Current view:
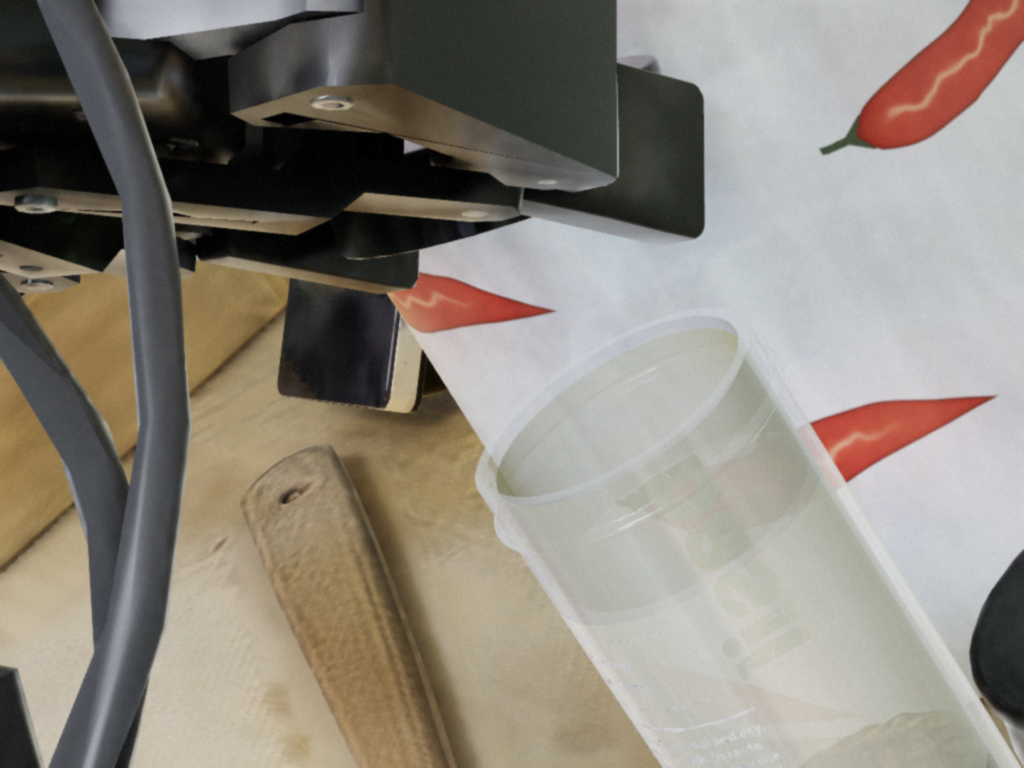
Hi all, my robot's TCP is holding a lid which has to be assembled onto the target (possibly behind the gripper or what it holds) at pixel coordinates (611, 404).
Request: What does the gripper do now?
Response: Tilt the lid's tail end 14° to the left and 10° toward the viewer, pivoting on its leading end. Shift the lid 4.0 mm to the left and 1.6 mm away from the viewer. Then guide it straight on.
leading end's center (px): (512, 198)
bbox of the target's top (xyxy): [476, 306, 750, 506]
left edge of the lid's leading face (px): (340, 255)
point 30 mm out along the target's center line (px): (505, 239)
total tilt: 18°
